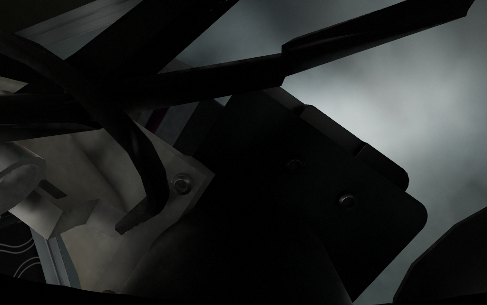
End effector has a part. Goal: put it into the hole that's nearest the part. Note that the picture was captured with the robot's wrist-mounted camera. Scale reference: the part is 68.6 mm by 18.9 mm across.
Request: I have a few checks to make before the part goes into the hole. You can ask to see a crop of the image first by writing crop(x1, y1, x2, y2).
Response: crop(0, 0, 250, 250)
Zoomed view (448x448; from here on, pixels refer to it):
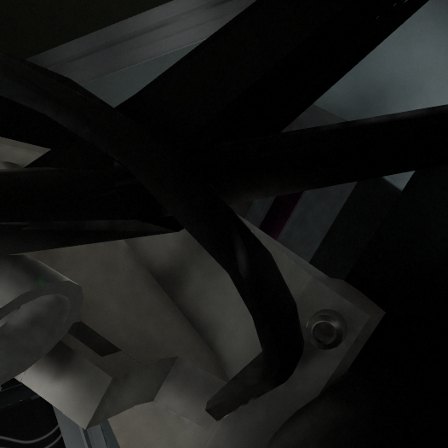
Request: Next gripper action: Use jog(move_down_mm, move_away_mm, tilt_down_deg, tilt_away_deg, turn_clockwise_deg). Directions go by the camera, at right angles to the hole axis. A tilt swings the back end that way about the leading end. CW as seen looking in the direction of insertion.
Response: jog(15.0, 21.1, -1, 4, -1)
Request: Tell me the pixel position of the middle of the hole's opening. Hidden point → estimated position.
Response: (265, 238)
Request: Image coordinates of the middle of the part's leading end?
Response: (329, 241)
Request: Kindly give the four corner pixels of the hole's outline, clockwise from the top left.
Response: (290, 170), (313, 174), (245, 294), (217, 303)
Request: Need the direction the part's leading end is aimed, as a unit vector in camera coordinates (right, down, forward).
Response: [-0.80, -0.58, 0.15]
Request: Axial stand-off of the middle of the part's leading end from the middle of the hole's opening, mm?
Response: 31.1 mm
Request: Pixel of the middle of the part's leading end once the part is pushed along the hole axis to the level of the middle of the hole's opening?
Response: (269, 197)
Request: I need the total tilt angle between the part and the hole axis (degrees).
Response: 4 deg
